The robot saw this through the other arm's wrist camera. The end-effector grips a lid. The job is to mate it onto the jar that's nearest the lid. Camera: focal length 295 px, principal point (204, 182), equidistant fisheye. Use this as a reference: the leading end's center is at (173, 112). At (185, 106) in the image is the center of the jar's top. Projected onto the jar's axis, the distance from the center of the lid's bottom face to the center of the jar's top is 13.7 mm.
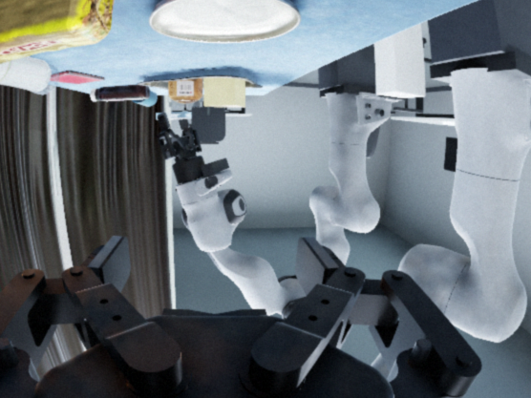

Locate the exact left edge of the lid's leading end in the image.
(155, 113)

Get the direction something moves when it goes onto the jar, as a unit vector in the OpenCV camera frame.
[-0.01, -0.98, -0.20]

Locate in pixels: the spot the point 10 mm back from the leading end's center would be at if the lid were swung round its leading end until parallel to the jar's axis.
(173, 117)

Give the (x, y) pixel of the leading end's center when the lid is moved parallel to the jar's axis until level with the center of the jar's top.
(173, 107)

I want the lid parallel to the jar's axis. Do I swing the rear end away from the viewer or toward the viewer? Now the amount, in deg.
1.0 degrees away

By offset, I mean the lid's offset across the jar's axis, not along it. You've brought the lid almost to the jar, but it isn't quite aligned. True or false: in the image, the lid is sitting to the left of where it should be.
True

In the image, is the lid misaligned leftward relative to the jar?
Yes
